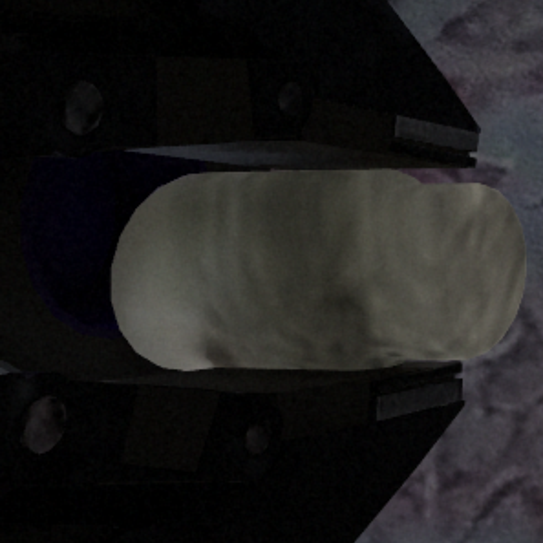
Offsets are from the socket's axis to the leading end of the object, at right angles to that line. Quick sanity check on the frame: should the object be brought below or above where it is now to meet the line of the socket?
Above
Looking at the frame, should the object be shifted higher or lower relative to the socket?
Higher
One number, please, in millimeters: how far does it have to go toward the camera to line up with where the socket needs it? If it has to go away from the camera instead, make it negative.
+7 mm
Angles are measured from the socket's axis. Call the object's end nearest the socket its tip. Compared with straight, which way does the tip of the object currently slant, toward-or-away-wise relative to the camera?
Away from the camera
